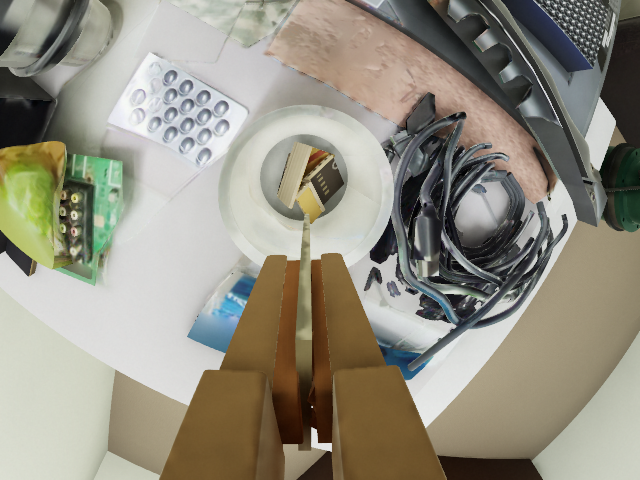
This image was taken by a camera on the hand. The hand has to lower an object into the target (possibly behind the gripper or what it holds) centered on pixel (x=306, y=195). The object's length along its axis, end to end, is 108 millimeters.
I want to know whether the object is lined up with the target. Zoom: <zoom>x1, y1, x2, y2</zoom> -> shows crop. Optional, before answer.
<zoom>110, 20, 450, 360</zoom>
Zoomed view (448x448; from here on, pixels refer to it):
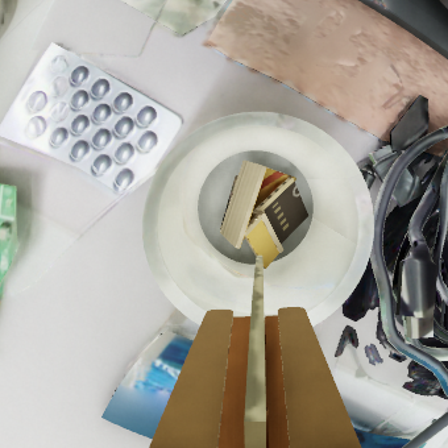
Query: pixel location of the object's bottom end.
(259, 256)
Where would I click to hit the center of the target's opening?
(258, 230)
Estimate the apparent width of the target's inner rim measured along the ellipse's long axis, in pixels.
224 px
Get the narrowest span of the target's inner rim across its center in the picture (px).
220 px
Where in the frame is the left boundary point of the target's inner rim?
(145, 233)
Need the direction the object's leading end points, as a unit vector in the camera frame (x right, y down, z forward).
[-0.04, -0.28, 0.96]
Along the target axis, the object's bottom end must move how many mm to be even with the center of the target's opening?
Unclear from nearly end-on: probably 0 to 8 mm. A side view would help.
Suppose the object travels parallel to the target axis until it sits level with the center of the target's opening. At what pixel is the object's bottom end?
(259, 254)
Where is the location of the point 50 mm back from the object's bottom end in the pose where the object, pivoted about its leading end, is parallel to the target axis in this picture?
(265, 306)
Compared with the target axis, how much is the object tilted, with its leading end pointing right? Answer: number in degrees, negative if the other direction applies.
2
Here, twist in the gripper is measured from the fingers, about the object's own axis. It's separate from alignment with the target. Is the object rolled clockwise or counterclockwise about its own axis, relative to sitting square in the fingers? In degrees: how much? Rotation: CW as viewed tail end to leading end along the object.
clockwise, 2°
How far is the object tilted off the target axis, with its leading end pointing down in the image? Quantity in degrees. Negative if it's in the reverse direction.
1
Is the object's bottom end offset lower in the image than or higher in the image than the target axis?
lower
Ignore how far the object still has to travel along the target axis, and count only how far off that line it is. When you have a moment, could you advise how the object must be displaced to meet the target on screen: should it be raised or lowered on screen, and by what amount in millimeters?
Raised, 8.5 mm
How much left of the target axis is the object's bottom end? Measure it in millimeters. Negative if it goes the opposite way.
-0.2
